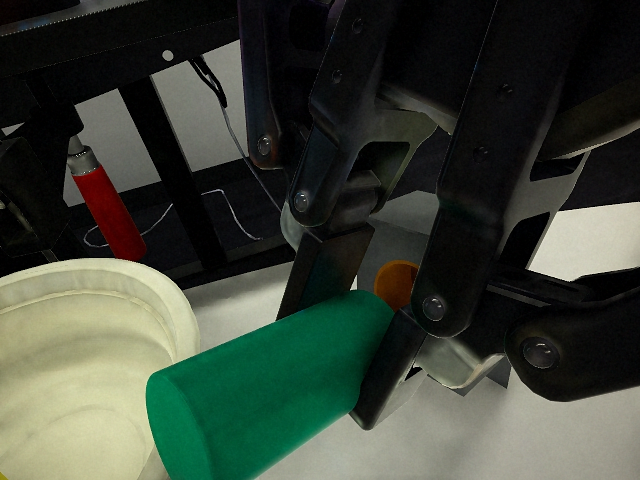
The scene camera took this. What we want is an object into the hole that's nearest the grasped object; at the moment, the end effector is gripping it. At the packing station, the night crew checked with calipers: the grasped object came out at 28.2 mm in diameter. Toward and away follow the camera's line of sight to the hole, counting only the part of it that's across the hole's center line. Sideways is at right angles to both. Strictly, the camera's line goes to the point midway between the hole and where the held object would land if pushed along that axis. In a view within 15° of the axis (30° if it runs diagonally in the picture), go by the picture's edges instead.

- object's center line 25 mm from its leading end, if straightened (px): (301, 377)
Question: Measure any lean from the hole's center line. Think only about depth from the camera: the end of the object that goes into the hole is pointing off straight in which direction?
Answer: Away from the camera
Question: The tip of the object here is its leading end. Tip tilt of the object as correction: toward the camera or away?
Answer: As correction, the tip should be tilted 6.7° toward the camera.
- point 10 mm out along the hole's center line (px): (390, 317)
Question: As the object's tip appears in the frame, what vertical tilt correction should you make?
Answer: Tip tilted up
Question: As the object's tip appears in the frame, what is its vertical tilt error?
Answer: Tip tilted down
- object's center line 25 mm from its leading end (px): (304, 370)
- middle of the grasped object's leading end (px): (367, 335)
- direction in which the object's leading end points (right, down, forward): [0.71, -0.20, 0.67]
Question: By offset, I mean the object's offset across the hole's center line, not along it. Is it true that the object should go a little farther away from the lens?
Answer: Yes
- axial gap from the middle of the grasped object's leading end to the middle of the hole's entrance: 23.9 mm
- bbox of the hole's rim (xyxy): [376, 263, 448, 345]
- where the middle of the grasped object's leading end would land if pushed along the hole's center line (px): (417, 304)
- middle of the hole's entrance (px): (409, 305)
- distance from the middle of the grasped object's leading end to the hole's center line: 3.5 mm
